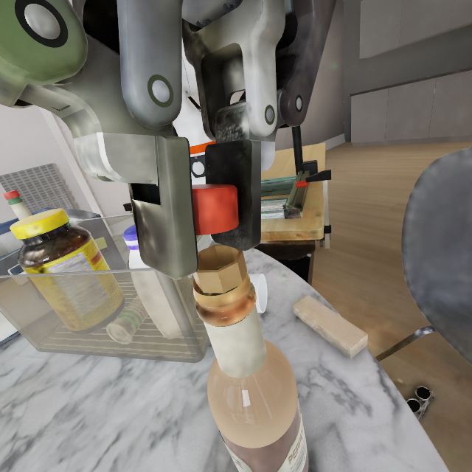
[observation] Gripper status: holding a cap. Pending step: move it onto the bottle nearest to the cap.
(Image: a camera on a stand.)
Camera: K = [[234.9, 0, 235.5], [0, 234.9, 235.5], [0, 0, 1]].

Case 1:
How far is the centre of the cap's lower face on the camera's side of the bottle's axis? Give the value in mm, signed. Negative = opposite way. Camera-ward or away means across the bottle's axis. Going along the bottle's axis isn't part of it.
5

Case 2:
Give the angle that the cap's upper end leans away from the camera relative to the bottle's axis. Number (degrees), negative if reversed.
9

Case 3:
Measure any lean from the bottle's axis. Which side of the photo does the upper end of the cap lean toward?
The right.
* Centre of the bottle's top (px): [216, 256]
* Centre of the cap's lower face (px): [203, 225]
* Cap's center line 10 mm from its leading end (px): [202, 195]
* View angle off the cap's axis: 77°
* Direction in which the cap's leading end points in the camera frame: [0.02, 0.96, 0.27]
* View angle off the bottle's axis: 60°
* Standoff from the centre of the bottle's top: 16 mm
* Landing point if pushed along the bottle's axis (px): [215, 263]
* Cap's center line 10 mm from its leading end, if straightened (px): [195, 197]
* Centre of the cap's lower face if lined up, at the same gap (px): [205, 220]
